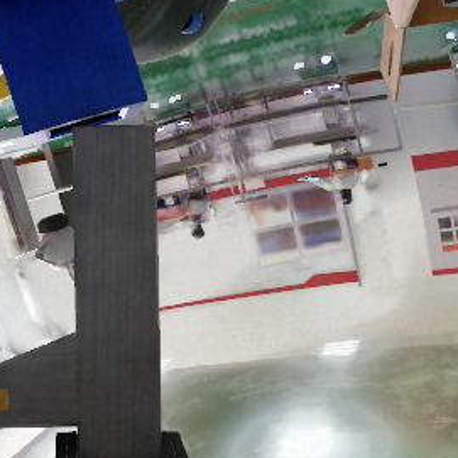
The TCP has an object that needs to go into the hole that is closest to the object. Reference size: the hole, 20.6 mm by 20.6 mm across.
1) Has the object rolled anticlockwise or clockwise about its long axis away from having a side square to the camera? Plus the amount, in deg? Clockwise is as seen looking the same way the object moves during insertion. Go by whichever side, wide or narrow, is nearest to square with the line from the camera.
3° clockwise

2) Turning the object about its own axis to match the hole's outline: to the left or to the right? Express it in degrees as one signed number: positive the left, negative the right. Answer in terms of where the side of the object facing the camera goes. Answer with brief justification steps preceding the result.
Across its leading end, its midline runs from (72, 137) to (150, 137)
Matched to the hole, that would run from (72, 138) to (151, 136)
So it's rolled about 2° to the right
=> 2

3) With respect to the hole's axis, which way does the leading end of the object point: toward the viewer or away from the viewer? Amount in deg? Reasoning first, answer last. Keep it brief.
If it were straight, the object would be seen about 85° from end-on
It's seen about 70° from end-on
Its rear end leans 85 - 70 = 15° toward the viewer, so its leading end points away from the viewer
=> 15° away

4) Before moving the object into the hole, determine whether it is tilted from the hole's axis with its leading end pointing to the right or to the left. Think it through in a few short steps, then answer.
Leading end at (111, 137)
50 mm back along its center line: (116, 326)
If it were straight, that would be at (164, 315)
The difference has a component of 48.8 px to the left
At about 3.84 px/mm, that's 48.8 / 3.84 = 12.7 mm
Its rear end leans asin(12.7 / 50) = 15° that way, so its leading end points to the right
=> Right

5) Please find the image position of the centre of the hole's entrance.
(86, 124)

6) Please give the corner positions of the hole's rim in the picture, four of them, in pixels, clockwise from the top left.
(46, 131), (126, 108), (121, 118), (50, 138)

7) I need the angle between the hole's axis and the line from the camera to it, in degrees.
84

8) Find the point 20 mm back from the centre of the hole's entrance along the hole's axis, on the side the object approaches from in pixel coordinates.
(107, 191)

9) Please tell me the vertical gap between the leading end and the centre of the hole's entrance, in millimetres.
6.4

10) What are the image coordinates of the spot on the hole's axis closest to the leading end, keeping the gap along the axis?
(92, 145)

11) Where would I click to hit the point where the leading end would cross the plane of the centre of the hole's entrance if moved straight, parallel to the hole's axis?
(104, 114)
